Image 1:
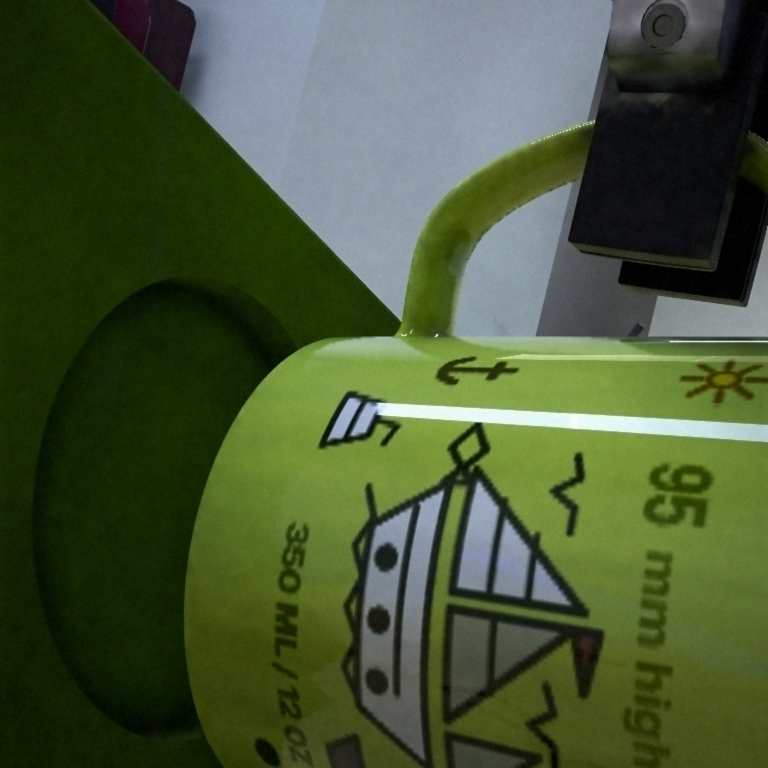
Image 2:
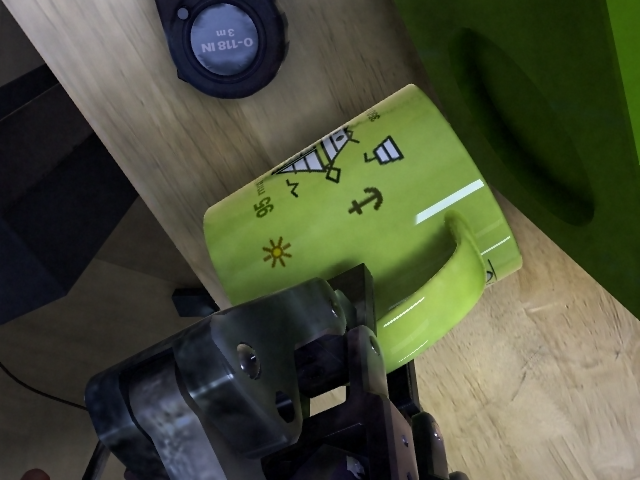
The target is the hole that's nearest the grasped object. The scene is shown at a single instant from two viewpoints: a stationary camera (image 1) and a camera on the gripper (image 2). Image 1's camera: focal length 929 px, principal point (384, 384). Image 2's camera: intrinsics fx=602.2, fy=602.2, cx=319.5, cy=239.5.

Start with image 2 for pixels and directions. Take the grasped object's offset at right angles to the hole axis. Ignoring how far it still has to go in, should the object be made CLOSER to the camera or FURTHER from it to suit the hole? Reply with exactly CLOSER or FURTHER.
CLOSER
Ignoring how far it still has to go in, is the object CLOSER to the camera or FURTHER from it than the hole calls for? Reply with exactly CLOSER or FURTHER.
FURTHER
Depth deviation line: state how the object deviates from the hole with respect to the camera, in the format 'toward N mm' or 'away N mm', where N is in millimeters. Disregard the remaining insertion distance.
away 13.3 mm
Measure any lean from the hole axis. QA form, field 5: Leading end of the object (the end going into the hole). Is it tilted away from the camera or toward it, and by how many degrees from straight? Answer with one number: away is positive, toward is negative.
-4°
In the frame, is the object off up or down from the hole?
down
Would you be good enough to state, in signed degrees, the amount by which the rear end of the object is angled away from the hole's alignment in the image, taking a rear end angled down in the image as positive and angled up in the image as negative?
-3°
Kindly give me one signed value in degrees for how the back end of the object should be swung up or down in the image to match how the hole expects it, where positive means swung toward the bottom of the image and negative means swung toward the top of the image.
+3°
